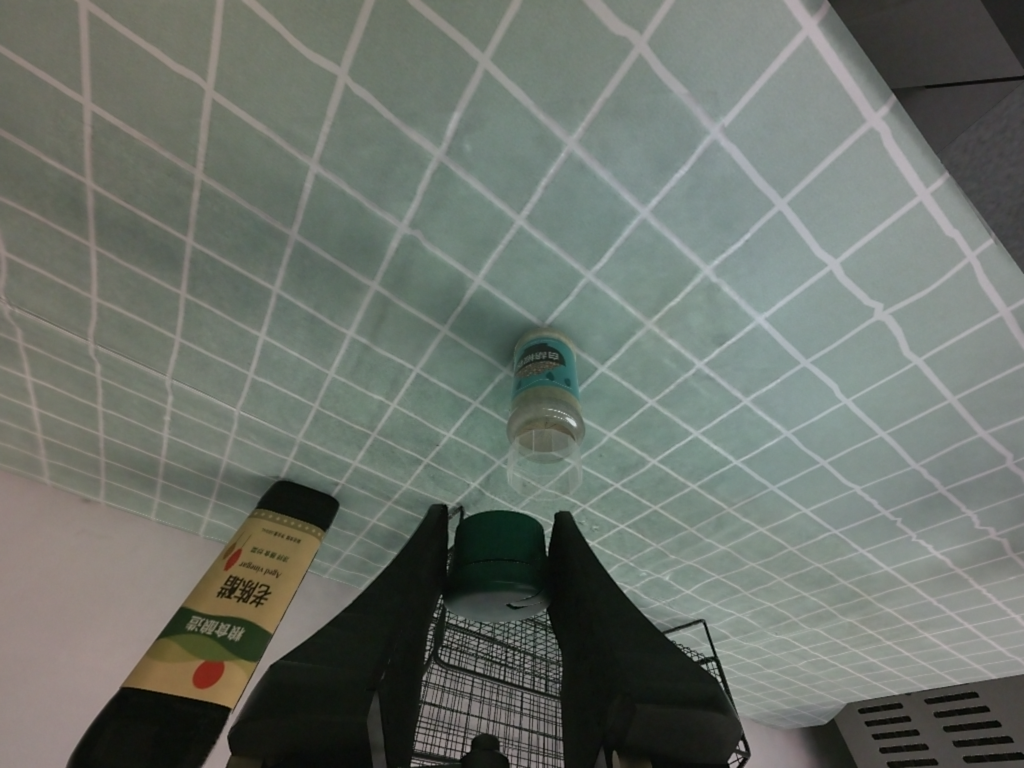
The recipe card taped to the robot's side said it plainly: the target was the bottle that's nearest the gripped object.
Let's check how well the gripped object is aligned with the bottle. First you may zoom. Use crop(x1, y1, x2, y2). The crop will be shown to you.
crop(380, 390, 640, 650)
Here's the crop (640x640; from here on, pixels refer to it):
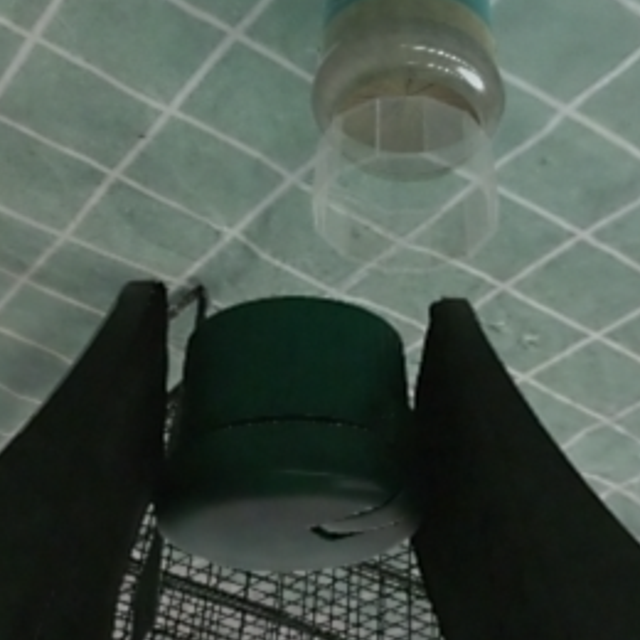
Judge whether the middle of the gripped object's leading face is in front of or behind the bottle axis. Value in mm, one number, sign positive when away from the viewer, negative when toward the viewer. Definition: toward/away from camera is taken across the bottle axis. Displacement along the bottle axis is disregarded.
6.5
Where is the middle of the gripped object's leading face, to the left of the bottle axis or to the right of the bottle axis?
Left
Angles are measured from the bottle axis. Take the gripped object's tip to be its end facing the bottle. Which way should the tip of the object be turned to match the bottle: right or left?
Right
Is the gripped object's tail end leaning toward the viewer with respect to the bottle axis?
No
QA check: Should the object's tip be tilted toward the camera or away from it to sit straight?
The tip should be tilted 3.8° away from the camera.
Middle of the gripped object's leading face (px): x=295, y=352
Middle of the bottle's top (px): x=405, y=217
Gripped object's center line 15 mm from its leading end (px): x=293, y=456
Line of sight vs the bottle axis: 51.4 degrees
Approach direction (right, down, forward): [0.07, -0.59, 0.80]
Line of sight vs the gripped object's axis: 63.4 degrees
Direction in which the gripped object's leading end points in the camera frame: [-0.01, -0.65, 0.76]
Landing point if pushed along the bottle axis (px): x=307, y=235
